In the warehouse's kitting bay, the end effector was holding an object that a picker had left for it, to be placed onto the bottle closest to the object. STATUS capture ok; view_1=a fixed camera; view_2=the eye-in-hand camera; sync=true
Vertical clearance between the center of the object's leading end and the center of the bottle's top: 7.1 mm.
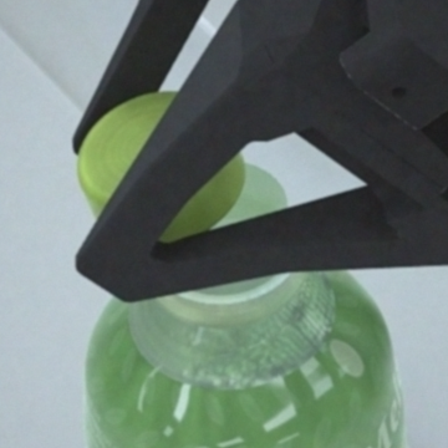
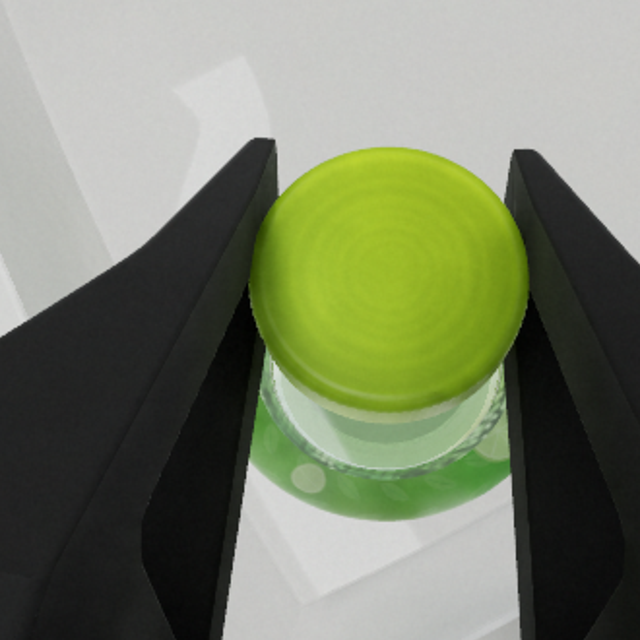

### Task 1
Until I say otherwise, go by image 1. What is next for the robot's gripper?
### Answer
Tilt the object's rear end 13° to the right, pivoting on its leading end. Move the object 9.1 mm to the right. Then slide it straight on.
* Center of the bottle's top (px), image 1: (220, 209)
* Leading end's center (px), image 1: (168, 187)
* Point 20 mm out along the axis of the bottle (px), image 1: (211, 135)
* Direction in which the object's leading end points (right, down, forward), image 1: [0.27, 0.65, 0.71]
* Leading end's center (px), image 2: (388, 295)
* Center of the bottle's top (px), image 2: (385, 368)
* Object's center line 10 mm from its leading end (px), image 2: (389, 275)
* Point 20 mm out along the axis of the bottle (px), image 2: (384, 383)
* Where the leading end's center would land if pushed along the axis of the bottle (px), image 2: (388, 295)
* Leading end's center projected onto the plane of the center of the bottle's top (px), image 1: (172, 213)

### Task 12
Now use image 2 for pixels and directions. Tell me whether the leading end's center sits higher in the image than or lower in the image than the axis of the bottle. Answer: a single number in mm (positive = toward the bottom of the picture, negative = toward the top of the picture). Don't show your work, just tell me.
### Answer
-9.1

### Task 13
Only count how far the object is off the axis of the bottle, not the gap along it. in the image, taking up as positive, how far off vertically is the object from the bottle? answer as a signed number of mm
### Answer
+9.1 mm
